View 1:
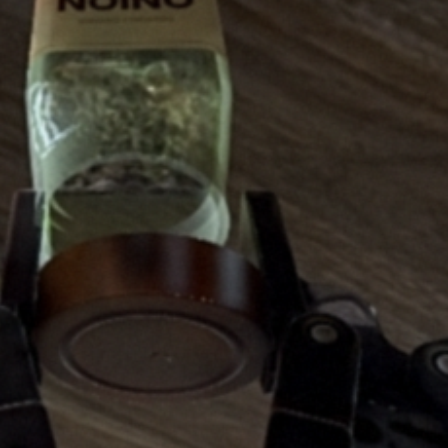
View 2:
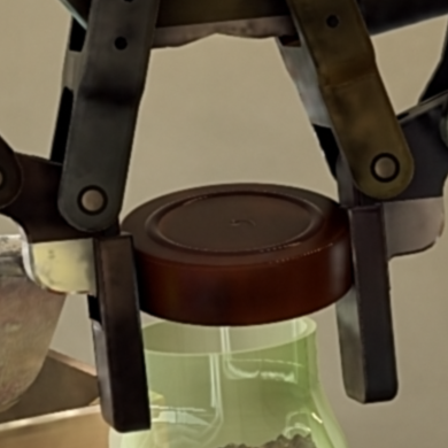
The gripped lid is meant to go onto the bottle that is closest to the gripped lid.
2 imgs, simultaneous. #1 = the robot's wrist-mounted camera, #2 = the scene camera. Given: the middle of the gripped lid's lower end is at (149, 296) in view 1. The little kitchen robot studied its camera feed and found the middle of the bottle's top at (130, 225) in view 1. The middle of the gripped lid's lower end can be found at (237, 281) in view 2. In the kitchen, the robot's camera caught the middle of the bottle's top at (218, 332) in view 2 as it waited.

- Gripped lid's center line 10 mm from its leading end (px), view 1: (150, 344)
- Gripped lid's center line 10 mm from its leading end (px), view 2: (234, 233)

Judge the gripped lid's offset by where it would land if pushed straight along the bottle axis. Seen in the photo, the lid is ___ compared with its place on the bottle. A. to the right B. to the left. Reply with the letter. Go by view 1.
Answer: A

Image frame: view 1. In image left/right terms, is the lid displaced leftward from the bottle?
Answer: No
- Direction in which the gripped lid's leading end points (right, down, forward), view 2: [0.04, 0.93, 0.37]
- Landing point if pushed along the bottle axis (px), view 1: (147, 252)
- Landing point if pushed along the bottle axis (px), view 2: (241, 338)
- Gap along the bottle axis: 11.3 mm

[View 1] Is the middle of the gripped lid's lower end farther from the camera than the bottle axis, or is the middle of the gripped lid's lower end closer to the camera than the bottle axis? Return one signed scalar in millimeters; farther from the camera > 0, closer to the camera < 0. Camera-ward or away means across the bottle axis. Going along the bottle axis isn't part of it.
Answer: 7.8

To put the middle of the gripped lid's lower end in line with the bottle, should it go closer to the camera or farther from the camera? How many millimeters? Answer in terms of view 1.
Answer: Closer, 7.8 mm
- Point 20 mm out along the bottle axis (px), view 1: (133, 305)

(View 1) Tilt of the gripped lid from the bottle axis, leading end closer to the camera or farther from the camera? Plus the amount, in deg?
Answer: Closer, 10 degrees

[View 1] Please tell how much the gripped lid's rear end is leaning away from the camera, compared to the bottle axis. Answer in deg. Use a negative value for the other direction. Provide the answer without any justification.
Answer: 10

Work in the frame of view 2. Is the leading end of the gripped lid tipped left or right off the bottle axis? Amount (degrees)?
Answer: Left, 1 degree
